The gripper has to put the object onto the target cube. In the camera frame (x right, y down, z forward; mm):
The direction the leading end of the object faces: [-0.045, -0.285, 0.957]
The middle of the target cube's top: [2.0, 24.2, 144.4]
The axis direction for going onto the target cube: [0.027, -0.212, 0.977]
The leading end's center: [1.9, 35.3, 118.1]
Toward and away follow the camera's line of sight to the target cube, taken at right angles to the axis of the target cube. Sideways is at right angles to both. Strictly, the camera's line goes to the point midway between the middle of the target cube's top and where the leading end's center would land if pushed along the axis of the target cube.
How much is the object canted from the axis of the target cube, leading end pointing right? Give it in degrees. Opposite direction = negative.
-4

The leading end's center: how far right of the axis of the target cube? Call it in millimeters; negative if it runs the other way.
1

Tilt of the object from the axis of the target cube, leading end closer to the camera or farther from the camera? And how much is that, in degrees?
4° closer

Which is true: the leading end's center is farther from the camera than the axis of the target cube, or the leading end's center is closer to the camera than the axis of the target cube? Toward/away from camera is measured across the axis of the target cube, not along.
Farther
